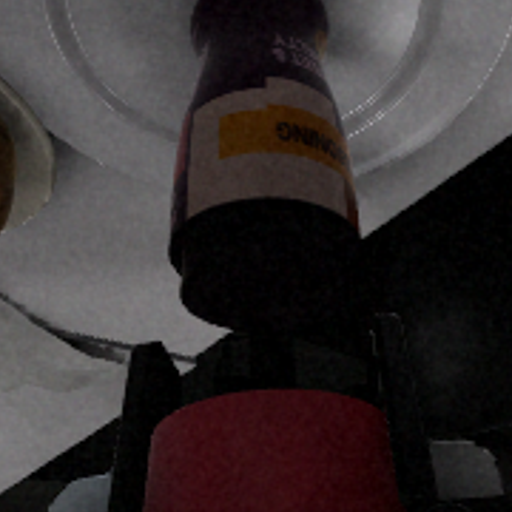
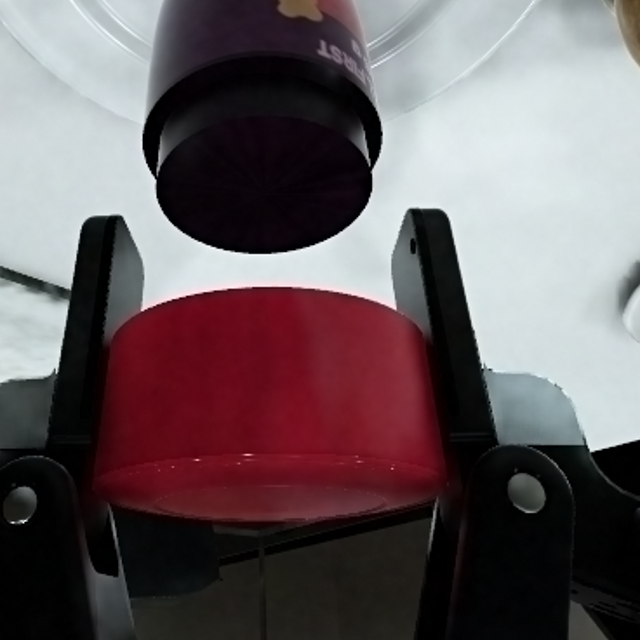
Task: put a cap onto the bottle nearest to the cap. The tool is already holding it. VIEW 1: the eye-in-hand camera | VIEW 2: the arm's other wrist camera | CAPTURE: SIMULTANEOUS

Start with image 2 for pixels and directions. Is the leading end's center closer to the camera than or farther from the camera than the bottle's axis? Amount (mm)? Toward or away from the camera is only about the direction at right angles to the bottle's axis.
0.3 mm farther

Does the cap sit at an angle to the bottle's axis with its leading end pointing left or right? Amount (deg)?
1° right

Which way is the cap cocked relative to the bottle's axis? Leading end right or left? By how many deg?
1° right

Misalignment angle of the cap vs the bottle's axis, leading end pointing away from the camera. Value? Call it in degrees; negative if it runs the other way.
-5

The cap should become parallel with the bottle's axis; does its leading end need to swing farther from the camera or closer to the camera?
Farther
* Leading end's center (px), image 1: (272,438)
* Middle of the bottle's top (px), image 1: (266,296)
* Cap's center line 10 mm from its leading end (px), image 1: (274,490)
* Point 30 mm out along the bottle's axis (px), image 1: (269,424)
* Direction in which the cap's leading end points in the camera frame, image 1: [-0.05, -0.74, 0.67]
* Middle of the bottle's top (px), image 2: (264,193)
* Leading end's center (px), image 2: (267,352)
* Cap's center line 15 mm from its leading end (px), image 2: (268,451)
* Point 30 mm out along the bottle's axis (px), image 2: (269,335)
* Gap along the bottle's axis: 33.0 mm
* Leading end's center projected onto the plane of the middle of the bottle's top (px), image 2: (261,194)
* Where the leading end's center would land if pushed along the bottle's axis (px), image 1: (268,296)

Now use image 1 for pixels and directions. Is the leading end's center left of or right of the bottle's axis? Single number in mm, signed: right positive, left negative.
0.5
